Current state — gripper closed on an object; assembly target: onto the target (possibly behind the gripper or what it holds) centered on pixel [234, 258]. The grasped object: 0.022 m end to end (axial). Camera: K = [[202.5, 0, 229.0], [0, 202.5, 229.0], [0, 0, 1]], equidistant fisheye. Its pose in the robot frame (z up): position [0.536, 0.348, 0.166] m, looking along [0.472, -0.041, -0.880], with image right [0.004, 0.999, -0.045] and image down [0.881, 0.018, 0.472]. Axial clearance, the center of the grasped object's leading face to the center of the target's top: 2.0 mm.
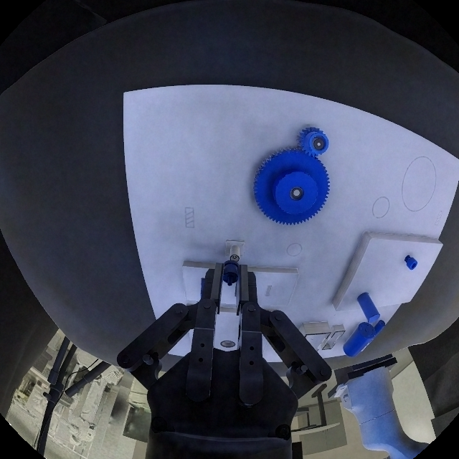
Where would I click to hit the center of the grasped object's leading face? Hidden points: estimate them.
(231, 266)

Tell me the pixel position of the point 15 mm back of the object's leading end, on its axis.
(230, 278)

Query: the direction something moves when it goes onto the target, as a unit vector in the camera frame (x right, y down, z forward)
[0.05, -0.47, 0.88]

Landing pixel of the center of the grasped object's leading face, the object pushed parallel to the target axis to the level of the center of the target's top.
(231, 264)

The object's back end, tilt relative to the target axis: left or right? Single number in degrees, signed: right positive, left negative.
0

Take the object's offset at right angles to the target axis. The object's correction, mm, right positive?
2.8 mm

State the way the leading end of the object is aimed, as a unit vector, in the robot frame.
[-0.06, 0.01, -1.00]

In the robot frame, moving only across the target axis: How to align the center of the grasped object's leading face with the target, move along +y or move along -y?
+y

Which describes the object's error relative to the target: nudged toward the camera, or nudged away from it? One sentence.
It's nudged away from the camera.

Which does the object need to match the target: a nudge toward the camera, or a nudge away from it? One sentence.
It needs a nudge toward the camera.

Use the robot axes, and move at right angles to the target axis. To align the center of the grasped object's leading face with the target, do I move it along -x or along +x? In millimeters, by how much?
6.6 mm -x

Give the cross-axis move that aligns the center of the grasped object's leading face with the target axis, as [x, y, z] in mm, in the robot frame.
[-6.6, 3.0, 0.0]

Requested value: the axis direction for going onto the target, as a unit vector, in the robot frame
[0.00, 0.00, -1.00]
